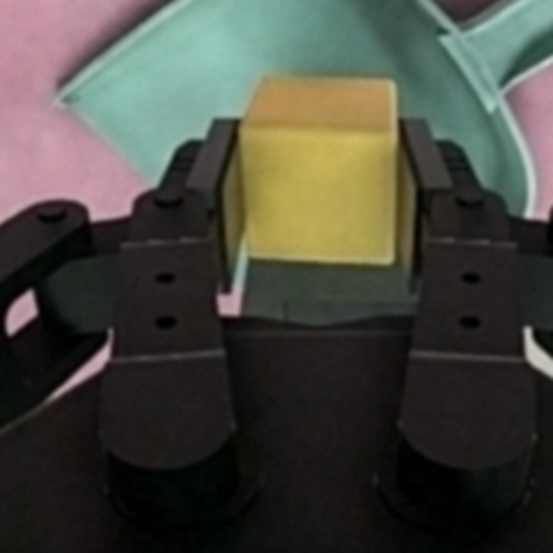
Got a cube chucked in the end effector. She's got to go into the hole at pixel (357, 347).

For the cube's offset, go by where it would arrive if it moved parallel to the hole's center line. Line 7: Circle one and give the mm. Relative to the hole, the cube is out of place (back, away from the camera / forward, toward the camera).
Back, away from the camera, 20.9 mm
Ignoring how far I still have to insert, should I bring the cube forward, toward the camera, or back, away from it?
I should bring it forward.
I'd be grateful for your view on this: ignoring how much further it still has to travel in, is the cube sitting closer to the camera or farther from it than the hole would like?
farther
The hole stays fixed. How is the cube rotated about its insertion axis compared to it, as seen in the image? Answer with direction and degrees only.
clockwise 5 degrees
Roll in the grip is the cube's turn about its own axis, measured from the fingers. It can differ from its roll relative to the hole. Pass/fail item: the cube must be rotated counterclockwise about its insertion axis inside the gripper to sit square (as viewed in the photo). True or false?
True
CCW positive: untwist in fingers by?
+4°
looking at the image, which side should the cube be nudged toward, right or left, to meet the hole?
right
